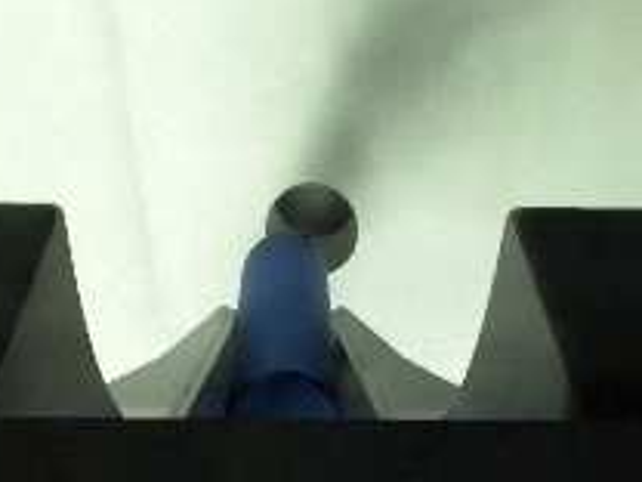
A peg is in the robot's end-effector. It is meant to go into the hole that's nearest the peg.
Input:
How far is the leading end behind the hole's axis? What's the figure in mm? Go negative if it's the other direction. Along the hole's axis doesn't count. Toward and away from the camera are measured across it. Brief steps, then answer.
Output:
Leading end at (284, 278), hole at (311, 229)
Gap along the axis ≈ 6.9 mm
Pushed straight in, it lands at (287, 257)
Its miss has a component of 30.9 px away from the viewer
Scale that way ≈ 5.34 px/mm
Offset = 30.9 / 5.34 = 5.8 mm
Final answer: 5.8
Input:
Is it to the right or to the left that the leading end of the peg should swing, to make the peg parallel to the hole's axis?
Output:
right
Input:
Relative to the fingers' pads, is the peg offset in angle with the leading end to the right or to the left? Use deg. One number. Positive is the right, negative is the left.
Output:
0
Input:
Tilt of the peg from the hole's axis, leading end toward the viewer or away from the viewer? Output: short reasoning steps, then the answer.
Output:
If it were straight, the peg would be seen about 30° from end-on
It's seen about 21° from end-on
Its tail end leans 30 - 21 = 9° toward the viewer, so its leading end points away from the viewer
Final answer: away
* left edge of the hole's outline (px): (266, 222)
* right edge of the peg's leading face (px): (327, 283)
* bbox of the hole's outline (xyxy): [266, 183, 357, 275]
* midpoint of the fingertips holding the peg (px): (278, 331)
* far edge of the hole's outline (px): (306, 275)
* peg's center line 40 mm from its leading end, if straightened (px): (260, 448)
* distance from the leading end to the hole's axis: 7.0 mm
